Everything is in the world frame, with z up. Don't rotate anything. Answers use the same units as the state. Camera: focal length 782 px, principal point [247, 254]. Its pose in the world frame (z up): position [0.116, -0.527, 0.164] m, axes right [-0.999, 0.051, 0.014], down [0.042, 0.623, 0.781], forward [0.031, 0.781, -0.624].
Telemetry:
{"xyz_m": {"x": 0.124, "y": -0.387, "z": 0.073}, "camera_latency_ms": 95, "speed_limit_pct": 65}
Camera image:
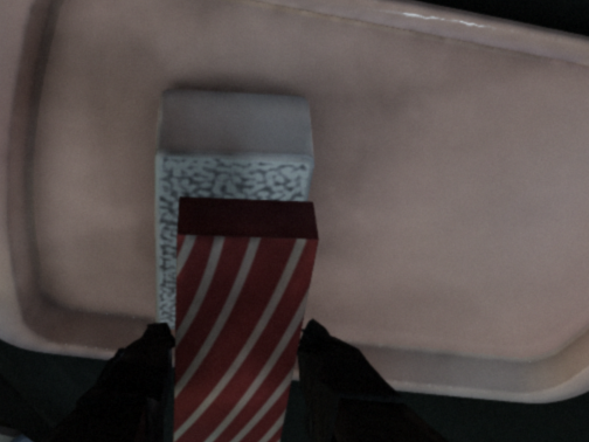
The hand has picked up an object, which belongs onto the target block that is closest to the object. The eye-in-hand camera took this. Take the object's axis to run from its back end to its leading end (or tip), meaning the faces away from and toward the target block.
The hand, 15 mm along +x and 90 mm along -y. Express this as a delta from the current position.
{"x": 0.015, "y": -0.090, "z": 0.000}

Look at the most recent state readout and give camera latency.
95 ms
